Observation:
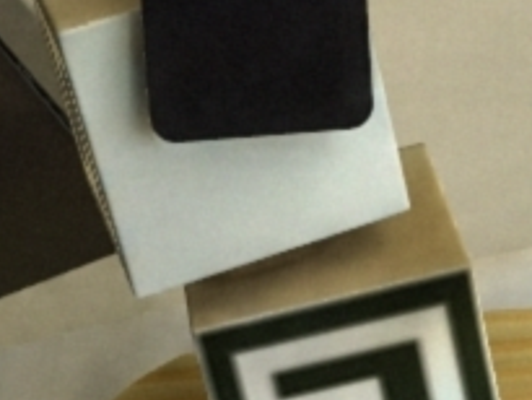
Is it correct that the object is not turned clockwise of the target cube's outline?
Yes

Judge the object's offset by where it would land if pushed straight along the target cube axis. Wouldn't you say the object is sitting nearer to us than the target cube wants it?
No

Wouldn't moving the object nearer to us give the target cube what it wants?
Yes

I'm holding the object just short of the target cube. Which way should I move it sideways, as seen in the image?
Right.

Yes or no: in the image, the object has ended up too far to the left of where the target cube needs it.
Yes
